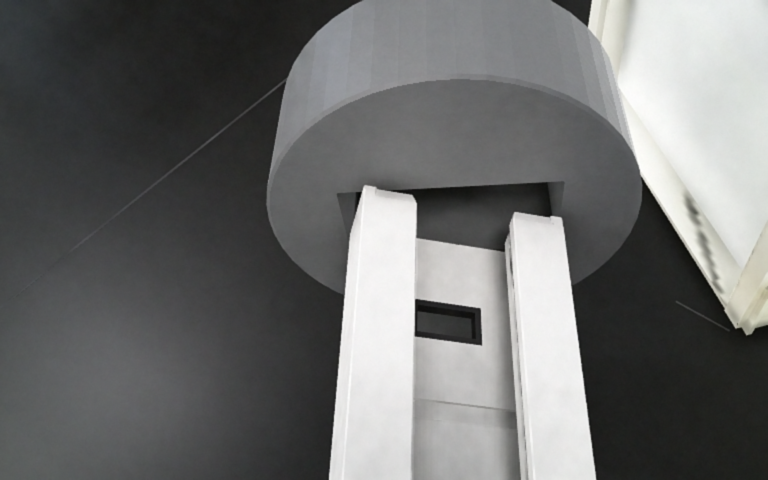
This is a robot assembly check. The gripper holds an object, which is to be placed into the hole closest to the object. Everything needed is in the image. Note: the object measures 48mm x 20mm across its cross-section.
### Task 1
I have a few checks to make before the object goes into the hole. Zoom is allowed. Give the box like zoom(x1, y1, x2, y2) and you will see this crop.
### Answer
zoom(200, 10, 670, 480)
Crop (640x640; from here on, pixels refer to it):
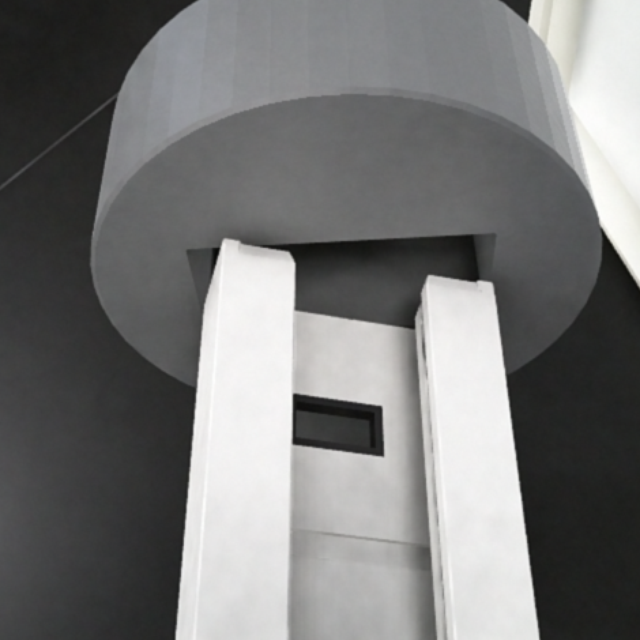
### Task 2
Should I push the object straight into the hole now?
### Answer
Not yet. Twist the object 18° counterclockwise, as seen from its back end. Then push it straight in.
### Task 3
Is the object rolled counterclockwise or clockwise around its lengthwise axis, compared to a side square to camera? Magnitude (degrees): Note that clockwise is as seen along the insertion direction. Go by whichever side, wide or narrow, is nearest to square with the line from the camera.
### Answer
Clockwise, 17°
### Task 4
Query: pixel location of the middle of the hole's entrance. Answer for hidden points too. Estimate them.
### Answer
[341, 287]
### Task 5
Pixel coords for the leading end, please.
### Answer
[345, 293]
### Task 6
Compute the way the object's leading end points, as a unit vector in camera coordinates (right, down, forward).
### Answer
[0.04, -0.81, 0.58]
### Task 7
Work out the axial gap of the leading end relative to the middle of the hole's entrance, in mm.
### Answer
1.4 mm
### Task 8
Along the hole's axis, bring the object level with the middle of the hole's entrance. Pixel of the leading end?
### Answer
[345, 287]
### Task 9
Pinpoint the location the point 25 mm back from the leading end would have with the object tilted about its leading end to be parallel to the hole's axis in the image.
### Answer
[349, 412]
